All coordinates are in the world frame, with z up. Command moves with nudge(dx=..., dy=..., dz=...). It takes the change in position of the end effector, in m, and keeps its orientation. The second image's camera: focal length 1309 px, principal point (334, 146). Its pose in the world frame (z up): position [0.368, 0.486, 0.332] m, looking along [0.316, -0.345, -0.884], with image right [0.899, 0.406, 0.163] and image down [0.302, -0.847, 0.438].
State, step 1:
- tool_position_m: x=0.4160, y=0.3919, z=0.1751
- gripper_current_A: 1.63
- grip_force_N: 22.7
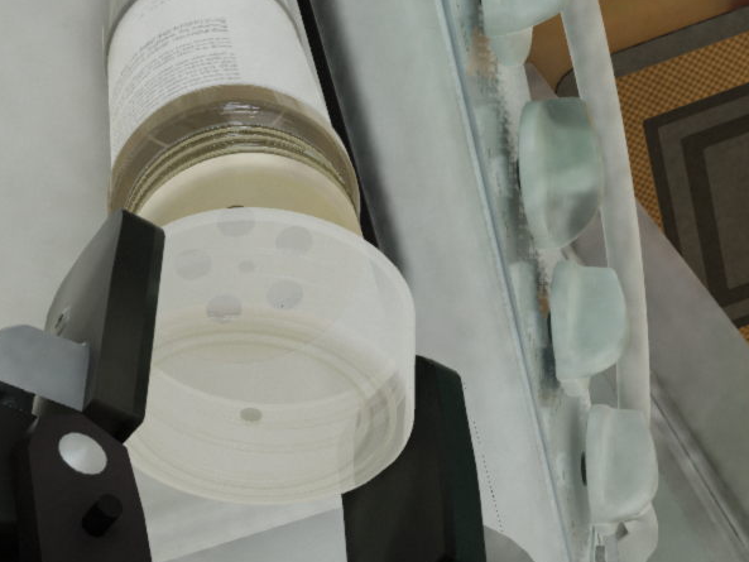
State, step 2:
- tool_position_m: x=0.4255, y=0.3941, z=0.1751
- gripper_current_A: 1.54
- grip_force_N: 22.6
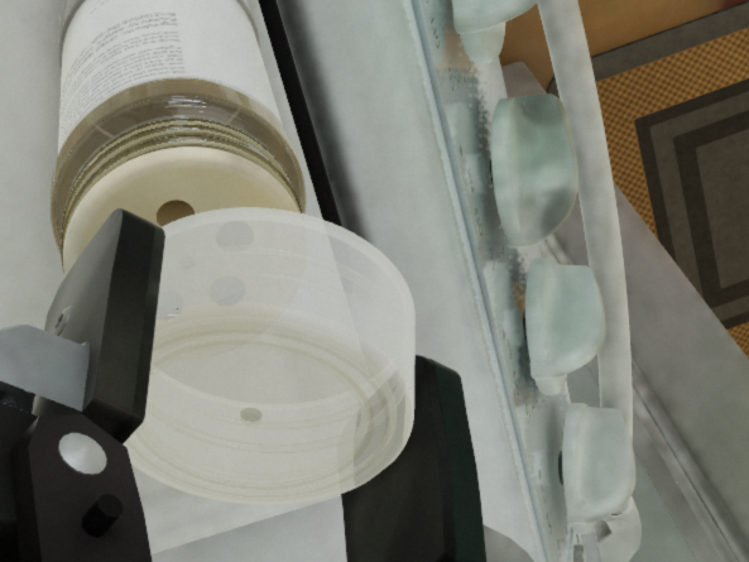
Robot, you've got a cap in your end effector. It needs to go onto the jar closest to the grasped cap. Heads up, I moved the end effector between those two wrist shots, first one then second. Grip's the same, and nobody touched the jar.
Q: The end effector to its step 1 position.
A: nudge(dx=-0.0095, dy=-0.0022, dz=0.0000)
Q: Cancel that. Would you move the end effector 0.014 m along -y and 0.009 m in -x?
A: nudge(dx=-0.0090, dy=-0.0140, dz=0.0000)
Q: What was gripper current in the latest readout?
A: 1.54 A
